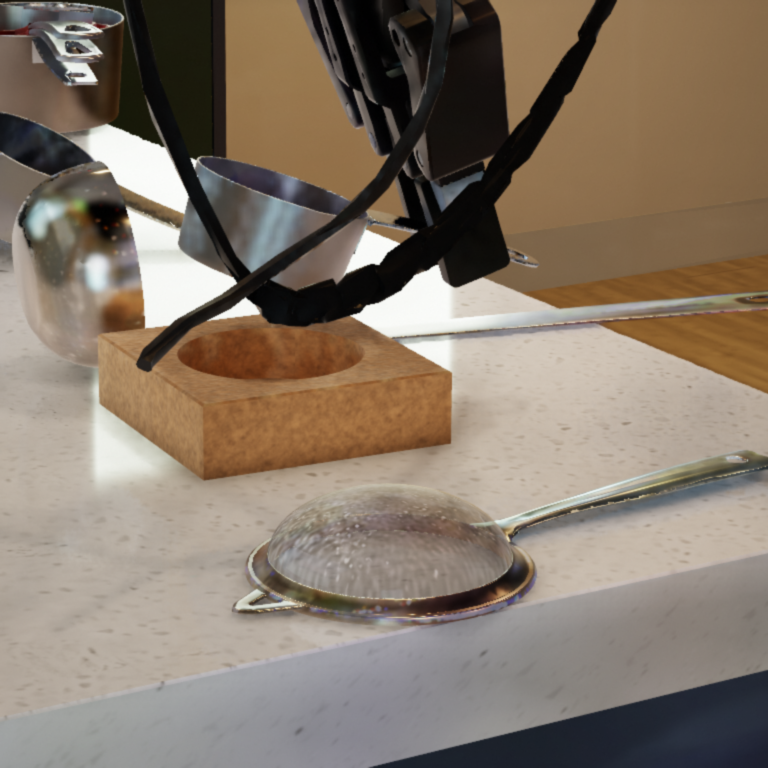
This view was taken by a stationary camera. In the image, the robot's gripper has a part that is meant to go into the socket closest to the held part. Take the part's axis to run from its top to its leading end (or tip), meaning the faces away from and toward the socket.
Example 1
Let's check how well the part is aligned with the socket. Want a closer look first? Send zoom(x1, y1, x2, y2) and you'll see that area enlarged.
zoom(10, 110, 390, 490)
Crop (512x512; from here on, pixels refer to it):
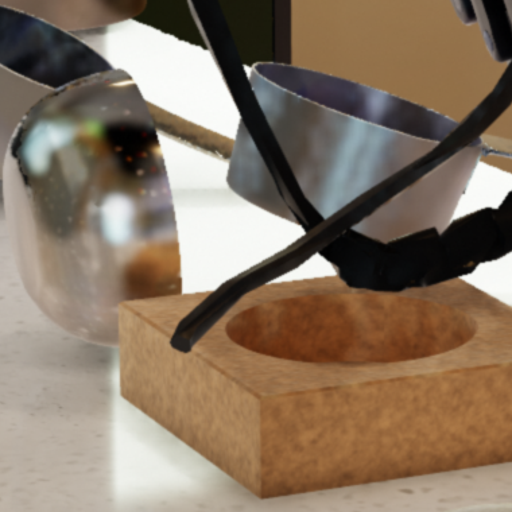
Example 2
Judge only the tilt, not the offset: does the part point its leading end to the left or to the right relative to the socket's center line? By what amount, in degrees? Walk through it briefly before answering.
Leading end at (331,217)
20 mm back along its center line: (358,134)
If it were straight, that would be at (330,131)
The difference has a component of 27.5 px to the right
At about 4.41 px/mm, that's 27.5 / 4.41 = 6.2 mm
Its top leans asin(6.2 / 20) = 18° that way, so its leading end points to the left
=> Left, 18 degrees
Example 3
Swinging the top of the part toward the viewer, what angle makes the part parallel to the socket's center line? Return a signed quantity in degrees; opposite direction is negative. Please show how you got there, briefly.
If it were straight, the part would be seen about 75° from end-on
It's seen about 80° from end-on
Its top leans 80 - 75 = 5° away from the viewer, so its leading end points toward the viewer
=> 5
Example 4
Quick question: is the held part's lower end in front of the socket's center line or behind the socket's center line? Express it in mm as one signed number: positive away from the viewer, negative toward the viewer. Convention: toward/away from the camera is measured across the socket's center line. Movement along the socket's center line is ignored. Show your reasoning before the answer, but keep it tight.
Leading end at (331,217), socket at (352,327)
Gap along the axis ≈ 21.5 mm
Pushed straight in, it lands at (331,307)
Its miss has a component of 20.2 px away from the viewer
Scale that way ≈ 1.22 px/mm
Offset = 20.2 / 1.22 = 16.6 mm
=> 16.6
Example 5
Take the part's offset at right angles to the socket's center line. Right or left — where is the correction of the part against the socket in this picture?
Right
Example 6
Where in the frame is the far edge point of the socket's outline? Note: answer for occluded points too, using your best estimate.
(351,293)
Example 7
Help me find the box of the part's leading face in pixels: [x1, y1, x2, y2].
[224, 178, 437, 257]
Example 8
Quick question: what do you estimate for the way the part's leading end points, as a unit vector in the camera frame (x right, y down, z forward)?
[-0.32, 0.93, 0.19]
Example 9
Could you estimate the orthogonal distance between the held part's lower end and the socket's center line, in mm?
17.2 mm
